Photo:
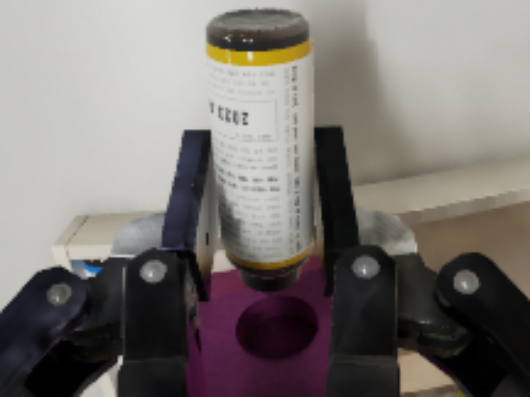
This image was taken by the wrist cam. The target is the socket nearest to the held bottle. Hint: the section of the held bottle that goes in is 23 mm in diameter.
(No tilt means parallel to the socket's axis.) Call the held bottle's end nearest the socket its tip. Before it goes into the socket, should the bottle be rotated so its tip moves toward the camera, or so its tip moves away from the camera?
It should be rotated so its tip moves away from the camera.

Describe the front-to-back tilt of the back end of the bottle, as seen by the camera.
Leaning away from the camera

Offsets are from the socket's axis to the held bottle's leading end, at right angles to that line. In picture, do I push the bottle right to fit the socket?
No

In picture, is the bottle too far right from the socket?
Yes

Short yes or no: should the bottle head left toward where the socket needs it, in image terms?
Yes

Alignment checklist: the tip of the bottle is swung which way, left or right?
left

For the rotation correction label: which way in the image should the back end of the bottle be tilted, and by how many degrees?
Left, 9°
